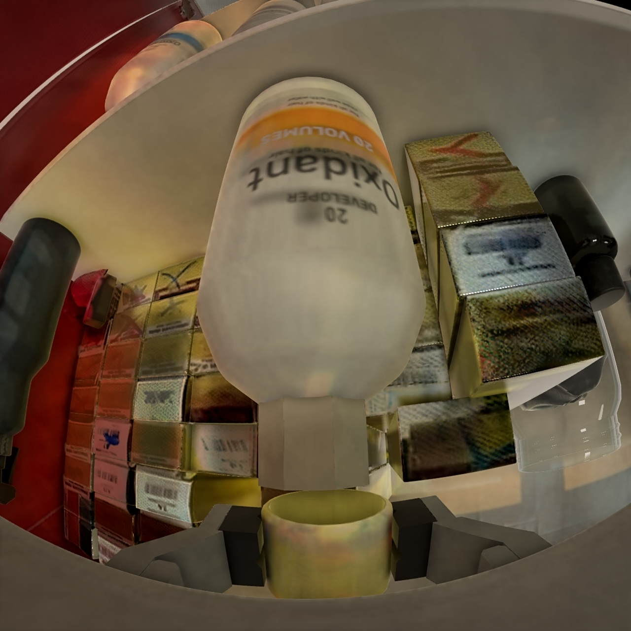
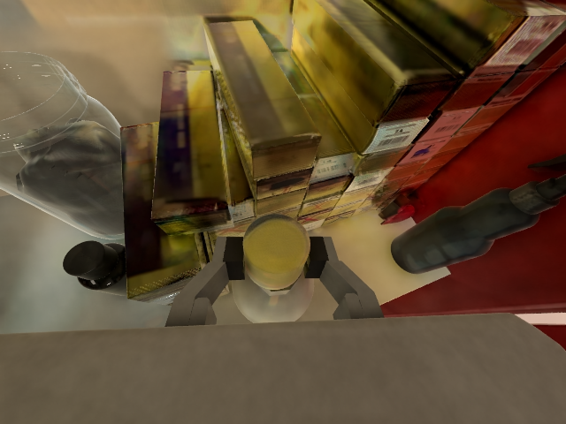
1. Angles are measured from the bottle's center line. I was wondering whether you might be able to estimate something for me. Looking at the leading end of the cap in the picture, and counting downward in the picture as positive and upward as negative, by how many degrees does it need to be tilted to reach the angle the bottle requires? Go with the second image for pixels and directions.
-9°
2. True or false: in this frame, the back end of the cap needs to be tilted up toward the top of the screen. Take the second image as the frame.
False
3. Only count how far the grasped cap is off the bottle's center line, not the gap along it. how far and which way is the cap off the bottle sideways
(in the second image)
3.0 mm left
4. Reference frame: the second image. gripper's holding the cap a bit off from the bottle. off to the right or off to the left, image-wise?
to the left
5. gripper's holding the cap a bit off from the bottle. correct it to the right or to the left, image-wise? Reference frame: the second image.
to the right
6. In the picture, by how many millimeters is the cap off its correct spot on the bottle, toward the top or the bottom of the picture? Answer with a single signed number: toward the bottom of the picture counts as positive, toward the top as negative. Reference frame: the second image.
-2.6 mm
